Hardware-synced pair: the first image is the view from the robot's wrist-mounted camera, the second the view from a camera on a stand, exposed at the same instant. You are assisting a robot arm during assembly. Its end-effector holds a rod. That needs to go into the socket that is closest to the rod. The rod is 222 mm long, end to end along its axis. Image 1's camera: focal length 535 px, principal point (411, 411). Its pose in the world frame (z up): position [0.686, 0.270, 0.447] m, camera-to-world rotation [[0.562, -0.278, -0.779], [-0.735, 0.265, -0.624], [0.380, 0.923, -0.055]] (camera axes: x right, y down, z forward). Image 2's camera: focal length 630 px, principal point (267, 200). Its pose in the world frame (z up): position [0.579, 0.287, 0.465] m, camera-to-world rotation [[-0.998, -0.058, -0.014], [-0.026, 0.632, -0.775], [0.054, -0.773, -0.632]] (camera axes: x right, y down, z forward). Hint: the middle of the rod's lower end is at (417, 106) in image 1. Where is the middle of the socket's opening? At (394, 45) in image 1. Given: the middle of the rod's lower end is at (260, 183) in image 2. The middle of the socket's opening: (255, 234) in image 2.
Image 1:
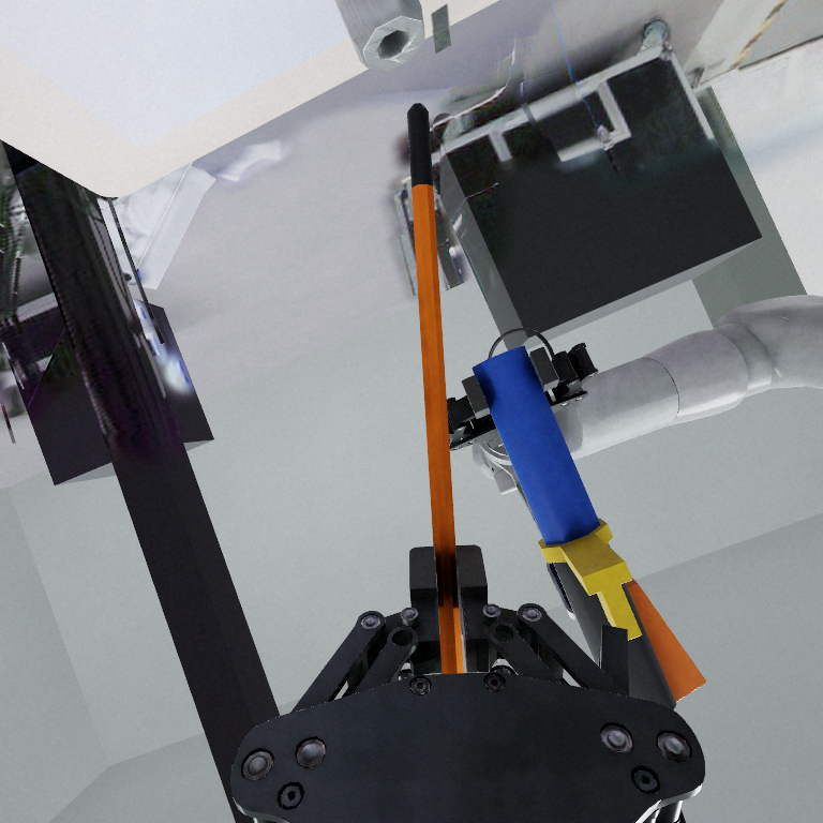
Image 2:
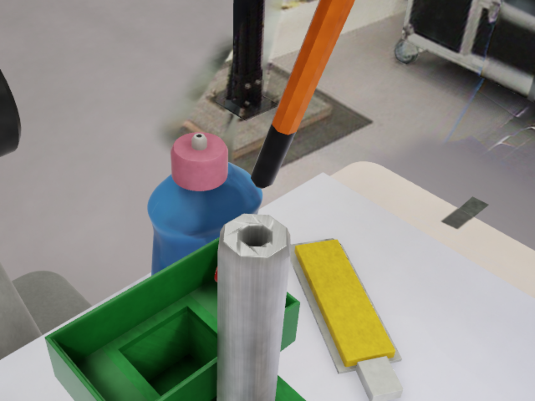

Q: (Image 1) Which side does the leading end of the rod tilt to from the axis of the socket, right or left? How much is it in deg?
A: 19 deg right
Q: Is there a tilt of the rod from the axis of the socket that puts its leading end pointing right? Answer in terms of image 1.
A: Yes
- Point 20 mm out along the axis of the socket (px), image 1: (417, 99)
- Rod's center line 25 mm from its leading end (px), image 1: (421, 181)
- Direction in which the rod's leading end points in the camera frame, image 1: [-0.06, -1.00, 0.04]
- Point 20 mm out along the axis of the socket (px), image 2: (257, 186)
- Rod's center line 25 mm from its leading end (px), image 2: (282, 130)
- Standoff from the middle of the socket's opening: 22 mm
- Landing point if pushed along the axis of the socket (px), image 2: (257, 235)
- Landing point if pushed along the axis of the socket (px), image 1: (391, 46)
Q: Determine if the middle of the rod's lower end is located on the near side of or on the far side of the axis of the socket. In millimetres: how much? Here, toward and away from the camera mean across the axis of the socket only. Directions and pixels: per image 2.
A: 1 mm to the near side
